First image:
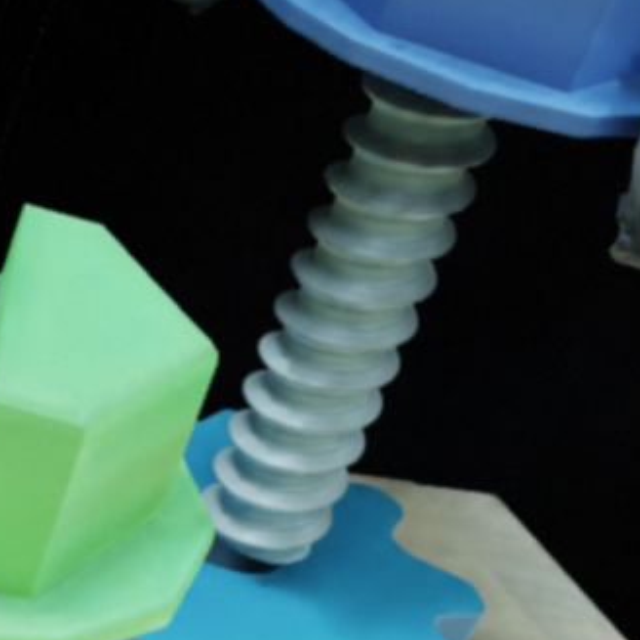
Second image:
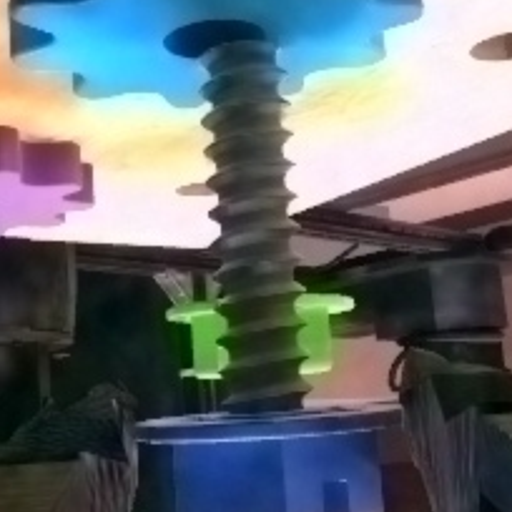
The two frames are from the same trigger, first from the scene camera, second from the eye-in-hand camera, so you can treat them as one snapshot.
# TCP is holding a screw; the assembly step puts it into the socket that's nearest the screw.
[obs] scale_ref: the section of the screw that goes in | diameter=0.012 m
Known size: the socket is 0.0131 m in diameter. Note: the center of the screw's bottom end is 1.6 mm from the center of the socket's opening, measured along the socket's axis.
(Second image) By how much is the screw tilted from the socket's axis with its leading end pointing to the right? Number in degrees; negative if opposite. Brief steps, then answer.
Leading end at [237, 49]
50 mm back along its center line: [266, 440]
If it were straight, that would be at [273, 440]
The difference has a component of 7.4 px to the left
At about 8.23 px/mm, that's 7.4 / 8.23 = 0.9 mm
Its tail end leans asin(0.9 / 50) = 1° that way, so its leading end points to the right
Answer: +1
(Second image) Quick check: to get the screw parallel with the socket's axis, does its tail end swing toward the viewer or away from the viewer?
toward
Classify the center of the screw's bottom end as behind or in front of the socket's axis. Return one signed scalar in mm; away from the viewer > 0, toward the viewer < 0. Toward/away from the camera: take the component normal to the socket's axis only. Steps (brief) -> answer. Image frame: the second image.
The second image: leading end at [237, 49], socket at [214, 40]
The first image: leading end at [250, 531], socket at [217, 528]
Let g be the gap along the axis, d the offset away from the second image's camera, and s the offset to the right in the second image
s ≈ 2.9 mm
In the second image it looks 1.4 mm out along the axis: 0.93 g + 0.38 d = 1.4
In the first image it looks 1.0 mm out along the axis: 0.9 g - 0.42 d - 0.14 s = 1.0
Solving: g = 1.5 mm, d = -0.1 mm
Answer: -0.1
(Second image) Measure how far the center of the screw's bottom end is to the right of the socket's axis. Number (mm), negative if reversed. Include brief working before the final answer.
Leading end at [237, 49], socket at [214, 40]
Gap along the axis ≈ 1.6 mm
Pushed straight in, it lands at [236, 38]
Its miss has a component of 22.4 px to the right
Scale that way ≈ 7.65 px/mm
Offset = 22.4 / 7.65 = 2.9 mm
Answer: +2.9
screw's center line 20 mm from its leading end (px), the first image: [329, 339]
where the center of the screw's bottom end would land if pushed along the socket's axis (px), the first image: [243, 545]
